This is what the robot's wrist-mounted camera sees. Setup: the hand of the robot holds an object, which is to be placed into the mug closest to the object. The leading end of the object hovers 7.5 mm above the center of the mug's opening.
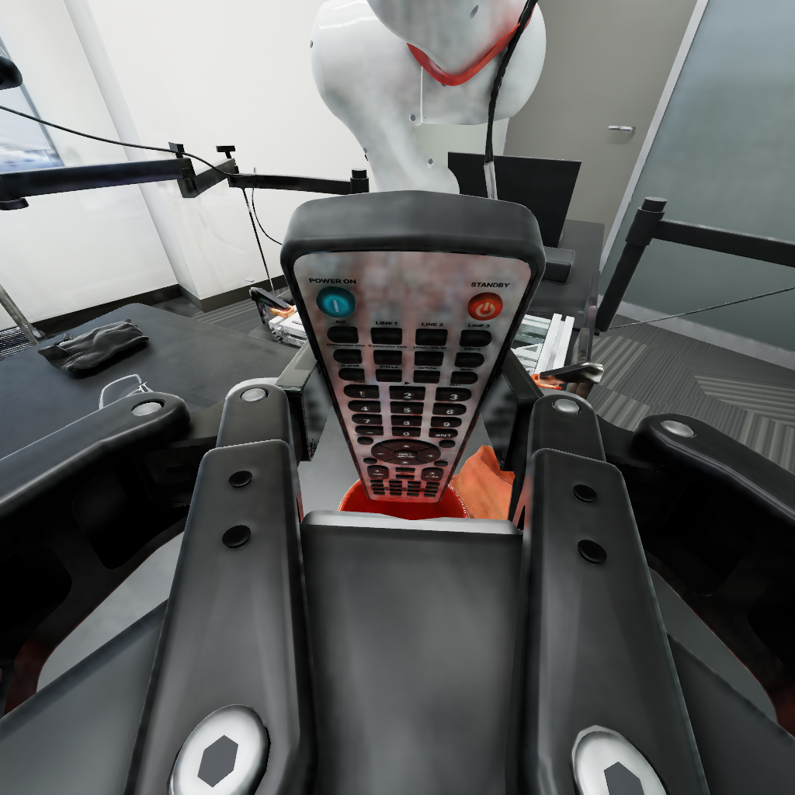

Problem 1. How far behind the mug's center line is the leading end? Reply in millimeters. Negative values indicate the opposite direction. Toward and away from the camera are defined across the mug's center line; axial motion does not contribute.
17.9

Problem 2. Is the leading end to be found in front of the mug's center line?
No

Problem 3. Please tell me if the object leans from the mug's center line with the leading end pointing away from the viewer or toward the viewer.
Away

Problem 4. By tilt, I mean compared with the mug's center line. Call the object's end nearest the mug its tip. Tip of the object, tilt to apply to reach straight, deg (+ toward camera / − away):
20°

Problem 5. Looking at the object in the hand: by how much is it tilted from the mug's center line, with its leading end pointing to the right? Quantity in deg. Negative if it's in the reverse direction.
0
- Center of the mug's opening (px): (402, 518)
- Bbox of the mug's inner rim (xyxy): [340, 467, 465, 583]
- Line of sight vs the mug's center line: 30°
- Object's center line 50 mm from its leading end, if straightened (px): (406, 441)
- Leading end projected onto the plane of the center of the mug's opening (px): (404, 495)
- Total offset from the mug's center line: 17.9 mm
